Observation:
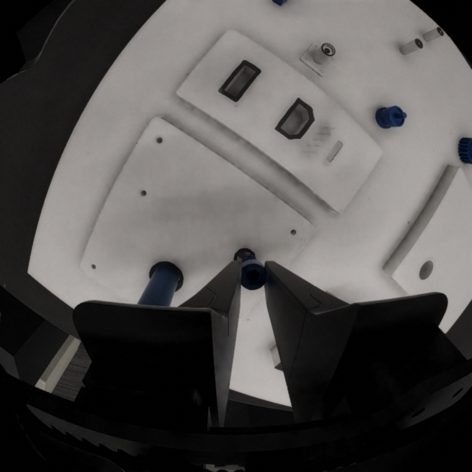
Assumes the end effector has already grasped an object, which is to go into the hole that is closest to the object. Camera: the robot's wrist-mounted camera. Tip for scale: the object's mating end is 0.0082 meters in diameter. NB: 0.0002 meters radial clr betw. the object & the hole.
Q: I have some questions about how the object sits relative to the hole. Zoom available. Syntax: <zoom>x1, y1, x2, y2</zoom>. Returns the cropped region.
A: <zoom>200, 220, 300, 320</zoom>
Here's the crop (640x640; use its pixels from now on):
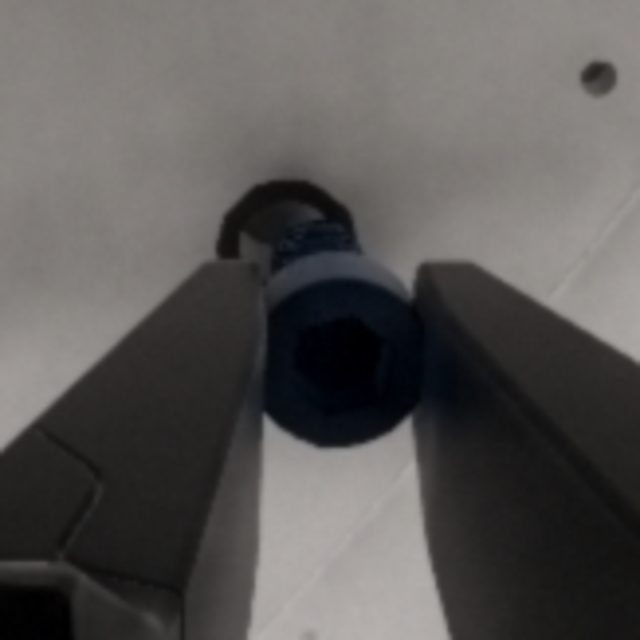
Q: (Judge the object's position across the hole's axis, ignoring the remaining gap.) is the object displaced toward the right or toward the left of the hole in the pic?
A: toward the right
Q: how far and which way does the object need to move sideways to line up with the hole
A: 2.2 mm left
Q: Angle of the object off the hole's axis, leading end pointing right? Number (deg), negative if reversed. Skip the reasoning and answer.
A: 0
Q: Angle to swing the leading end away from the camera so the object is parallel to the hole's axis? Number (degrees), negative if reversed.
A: -10
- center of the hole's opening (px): (287, 246)
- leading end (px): (316, 263)
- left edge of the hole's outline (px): (239, 256)
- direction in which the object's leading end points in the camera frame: [0.00, -0.15, 0.99]
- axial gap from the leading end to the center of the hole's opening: 4.9 mm
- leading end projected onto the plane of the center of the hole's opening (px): (311, 241)
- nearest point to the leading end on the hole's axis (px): (291, 268)
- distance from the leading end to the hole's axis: 2.2 mm
